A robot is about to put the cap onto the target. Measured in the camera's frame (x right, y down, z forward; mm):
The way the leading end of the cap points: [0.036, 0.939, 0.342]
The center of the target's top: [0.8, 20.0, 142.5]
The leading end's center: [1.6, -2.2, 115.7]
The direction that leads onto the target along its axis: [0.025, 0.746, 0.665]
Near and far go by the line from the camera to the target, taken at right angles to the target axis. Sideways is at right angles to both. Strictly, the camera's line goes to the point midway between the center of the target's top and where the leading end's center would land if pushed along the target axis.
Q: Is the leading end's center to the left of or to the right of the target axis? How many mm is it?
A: right, 1.6 mm

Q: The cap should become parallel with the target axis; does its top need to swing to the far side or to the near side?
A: near side

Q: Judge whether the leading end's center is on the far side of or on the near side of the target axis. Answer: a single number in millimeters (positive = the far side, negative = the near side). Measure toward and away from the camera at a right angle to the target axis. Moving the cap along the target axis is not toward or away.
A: -5.2

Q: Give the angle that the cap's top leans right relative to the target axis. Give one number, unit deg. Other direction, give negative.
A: 0
